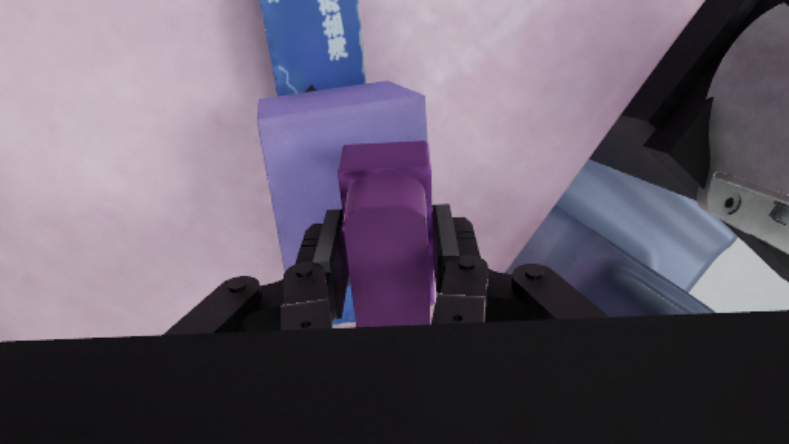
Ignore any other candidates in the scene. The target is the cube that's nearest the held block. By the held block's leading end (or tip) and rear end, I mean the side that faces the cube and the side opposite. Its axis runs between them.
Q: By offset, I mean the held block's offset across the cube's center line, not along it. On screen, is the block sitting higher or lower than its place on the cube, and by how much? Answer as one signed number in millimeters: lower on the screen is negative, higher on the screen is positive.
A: -3.6 mm
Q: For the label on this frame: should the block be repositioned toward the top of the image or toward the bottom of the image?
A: Top
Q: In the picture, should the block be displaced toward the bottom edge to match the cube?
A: No
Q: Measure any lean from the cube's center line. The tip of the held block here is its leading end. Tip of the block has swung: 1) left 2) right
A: 2
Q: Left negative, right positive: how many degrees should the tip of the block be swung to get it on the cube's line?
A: -13°
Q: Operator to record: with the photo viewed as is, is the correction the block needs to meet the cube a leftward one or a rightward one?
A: Leftward
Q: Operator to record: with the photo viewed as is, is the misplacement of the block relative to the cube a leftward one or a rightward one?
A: Rightward
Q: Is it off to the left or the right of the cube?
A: right
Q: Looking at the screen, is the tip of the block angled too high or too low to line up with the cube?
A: Too high
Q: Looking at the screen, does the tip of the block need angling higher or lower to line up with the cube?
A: Lower
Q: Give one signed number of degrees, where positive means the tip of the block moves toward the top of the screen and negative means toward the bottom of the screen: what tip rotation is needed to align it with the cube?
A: -16
